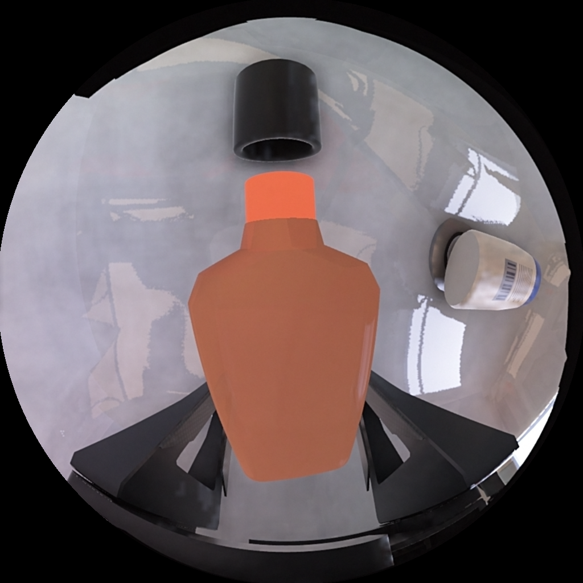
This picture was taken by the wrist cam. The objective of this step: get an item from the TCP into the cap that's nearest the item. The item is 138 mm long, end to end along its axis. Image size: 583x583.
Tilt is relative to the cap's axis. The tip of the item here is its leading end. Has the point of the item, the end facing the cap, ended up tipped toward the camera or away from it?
Away from it
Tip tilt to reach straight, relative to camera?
7° toward the camera.
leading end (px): (279,182)
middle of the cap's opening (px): (277,151)
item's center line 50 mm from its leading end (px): (286,324)
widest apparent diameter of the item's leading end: 69 px
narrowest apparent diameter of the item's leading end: 19 px
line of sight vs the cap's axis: 72°
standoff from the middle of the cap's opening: 12.2 mm
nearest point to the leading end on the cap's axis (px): (278,183)
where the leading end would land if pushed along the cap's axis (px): (278,149)
